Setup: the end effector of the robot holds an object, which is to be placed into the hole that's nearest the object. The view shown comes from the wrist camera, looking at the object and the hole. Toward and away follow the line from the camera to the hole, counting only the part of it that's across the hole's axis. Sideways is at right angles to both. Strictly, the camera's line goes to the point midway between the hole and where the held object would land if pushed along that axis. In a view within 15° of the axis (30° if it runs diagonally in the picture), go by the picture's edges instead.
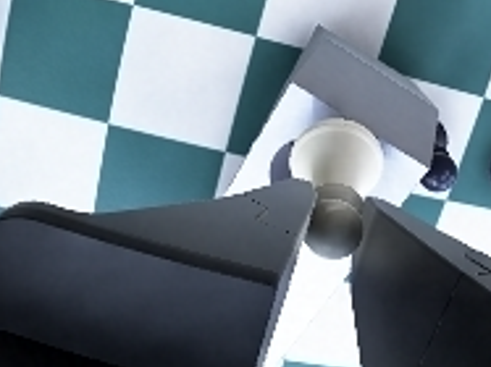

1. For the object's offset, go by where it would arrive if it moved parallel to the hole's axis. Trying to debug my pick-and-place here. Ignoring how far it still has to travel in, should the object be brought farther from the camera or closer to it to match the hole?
Farther
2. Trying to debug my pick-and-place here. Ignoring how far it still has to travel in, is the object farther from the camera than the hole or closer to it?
Closer
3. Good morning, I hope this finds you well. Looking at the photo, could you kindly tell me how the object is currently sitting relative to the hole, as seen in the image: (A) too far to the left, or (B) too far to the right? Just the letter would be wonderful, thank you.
B
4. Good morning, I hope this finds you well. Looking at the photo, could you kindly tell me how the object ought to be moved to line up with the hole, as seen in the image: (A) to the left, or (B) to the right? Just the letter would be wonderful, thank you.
A
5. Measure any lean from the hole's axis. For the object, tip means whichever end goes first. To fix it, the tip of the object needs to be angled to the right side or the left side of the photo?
It needs to be angled to the right side.
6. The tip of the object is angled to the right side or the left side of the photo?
It is angled to the left side.
